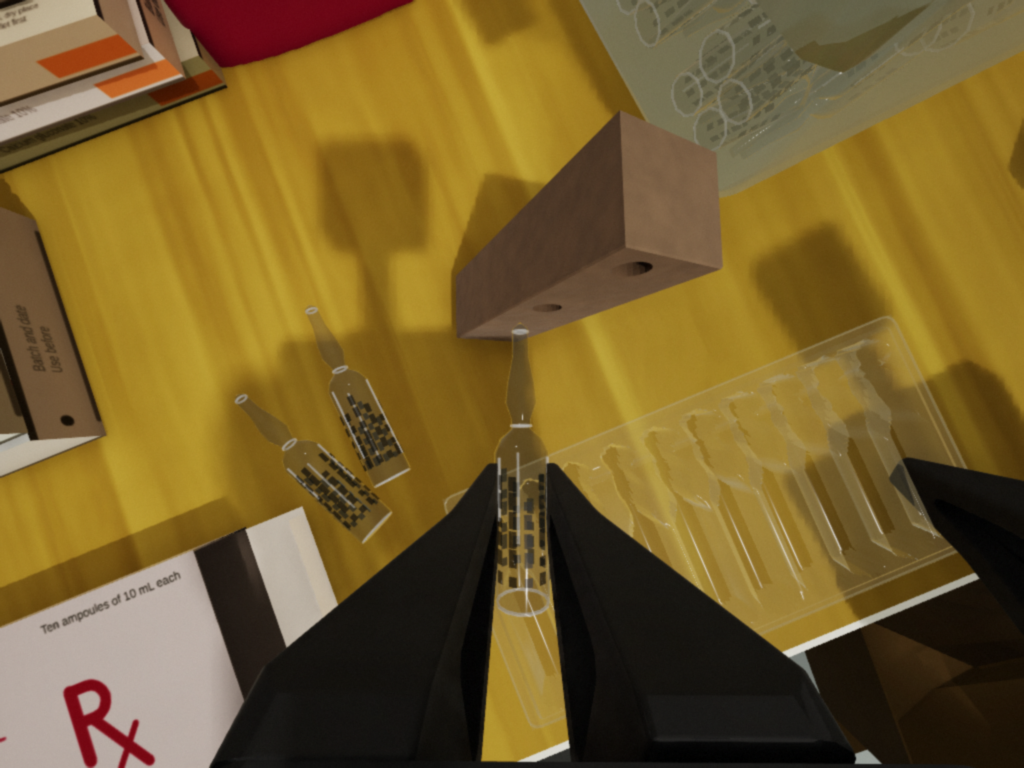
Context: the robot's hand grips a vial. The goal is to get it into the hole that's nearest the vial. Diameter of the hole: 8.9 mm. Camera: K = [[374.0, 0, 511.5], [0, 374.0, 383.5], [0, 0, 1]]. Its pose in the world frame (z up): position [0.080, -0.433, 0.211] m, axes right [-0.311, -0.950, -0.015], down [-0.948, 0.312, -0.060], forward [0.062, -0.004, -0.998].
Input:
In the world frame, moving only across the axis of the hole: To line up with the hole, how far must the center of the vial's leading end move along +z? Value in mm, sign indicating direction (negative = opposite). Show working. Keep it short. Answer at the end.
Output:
Move right ≈ 8.2 mm, along [-0.29, -0.96, 0.05]
Move farther from the camera ≈ -4.6 mm, along [-0.01, -0.05, -1.00]
z: 8.2 × 0.05 + -4.6 × -1.0 = 5.0 mm
Answer: 5.0
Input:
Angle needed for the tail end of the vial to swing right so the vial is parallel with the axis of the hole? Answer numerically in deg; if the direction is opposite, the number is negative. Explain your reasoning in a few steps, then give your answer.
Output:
Leading end at [520, 322]
50 mm back along its center line: [521, 485]
If it were straight, that would be at [524, 485]
The difference has a component of 2.1 px left
At about 3.31 px/mm, that's 2.1 / 3.31 = 0.6 mm
Its tail end leans asin(0.6 / 50) = 1° that way, so its leading end points right
Answer: 1
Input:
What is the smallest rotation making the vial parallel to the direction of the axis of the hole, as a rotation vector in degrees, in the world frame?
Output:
[0, -1, 1]
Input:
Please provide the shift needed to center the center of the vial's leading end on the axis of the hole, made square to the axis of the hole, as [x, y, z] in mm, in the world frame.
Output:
[-2.3, -7.7, 5.0]
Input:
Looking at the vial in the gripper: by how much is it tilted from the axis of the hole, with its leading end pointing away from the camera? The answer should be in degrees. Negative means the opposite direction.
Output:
1
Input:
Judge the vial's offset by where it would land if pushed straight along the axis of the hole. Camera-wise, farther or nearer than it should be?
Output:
Farther
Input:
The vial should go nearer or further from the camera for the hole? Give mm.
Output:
Nearer, 4.6 mm.
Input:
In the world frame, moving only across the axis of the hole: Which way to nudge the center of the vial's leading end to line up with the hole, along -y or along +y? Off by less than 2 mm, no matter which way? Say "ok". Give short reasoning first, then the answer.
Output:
Move right ≈ 8.2 mm, along [-0.29, -0.96, 0.05]
Move farther from the camera ≈ -4.6 mm, along [-0.01, -0.05, -1.00]
y: 8.2 × -0.96 + -4.6 × -0.05 = -7.6 mm
Answer: -y
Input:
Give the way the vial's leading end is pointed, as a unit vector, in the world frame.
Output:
[0.95, -0.30, -0.01]
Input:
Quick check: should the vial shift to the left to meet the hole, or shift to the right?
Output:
It should shift to the right.
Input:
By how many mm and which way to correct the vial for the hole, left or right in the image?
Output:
8.2 mm right
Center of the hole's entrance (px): [546, 308]
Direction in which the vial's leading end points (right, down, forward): [-0.01, -1.00, 0.07]
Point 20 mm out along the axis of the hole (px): [548, 375]
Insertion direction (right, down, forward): [-0.02, -1.00, 0.06]
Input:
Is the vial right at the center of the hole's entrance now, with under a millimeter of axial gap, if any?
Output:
No
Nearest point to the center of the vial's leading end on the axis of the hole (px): [547, 317]
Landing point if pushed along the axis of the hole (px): [519, 313]
